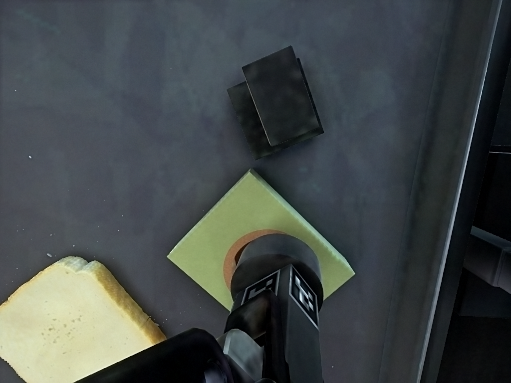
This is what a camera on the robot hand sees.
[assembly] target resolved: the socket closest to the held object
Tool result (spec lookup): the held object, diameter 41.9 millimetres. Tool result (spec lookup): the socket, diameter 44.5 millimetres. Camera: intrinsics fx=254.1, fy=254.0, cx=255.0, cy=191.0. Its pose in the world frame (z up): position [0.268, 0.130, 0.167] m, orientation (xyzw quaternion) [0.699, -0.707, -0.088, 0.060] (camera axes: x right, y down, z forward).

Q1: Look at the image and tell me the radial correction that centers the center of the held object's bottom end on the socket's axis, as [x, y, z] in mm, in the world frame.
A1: [-13.3, 5.6, 0.0]
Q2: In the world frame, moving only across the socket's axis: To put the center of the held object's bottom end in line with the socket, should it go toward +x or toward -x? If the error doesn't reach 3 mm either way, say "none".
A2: -x
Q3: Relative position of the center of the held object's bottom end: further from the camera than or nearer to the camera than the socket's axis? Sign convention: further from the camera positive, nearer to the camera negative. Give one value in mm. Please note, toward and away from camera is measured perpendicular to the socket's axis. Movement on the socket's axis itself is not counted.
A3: -13.0
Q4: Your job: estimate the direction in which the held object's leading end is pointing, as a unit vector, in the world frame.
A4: [0.09, -0.13, -0.99]
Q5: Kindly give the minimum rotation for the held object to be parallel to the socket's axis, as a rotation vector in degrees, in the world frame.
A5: [7, 5, 0]
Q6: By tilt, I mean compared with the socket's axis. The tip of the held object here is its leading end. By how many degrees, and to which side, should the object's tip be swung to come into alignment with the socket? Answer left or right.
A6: 7.5 degrees, left
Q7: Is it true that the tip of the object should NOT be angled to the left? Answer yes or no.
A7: no
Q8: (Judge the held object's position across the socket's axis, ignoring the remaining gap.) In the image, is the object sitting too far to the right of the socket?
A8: Yes
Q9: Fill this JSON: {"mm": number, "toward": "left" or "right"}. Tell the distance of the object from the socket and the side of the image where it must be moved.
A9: {"mm": 6.3, "toward": "left"}
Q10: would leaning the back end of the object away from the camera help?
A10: no
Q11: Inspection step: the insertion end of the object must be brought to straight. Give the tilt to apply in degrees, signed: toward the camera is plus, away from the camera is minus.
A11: -5.1°
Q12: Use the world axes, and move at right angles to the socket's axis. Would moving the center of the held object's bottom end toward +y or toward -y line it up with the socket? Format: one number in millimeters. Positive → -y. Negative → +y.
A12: -5.6
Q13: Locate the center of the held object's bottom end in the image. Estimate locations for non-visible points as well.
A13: (278, 269)
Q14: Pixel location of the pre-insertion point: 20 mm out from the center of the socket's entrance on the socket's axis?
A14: (268, 291)
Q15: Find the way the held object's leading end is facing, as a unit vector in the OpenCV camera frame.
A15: [0.16, -0.30, 0.94]
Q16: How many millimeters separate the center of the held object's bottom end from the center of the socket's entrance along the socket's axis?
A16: 21.3 mm
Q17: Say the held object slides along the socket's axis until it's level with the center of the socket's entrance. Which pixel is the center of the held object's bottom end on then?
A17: (277, 251)
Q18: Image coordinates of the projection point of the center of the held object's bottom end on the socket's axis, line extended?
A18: (268, 292)
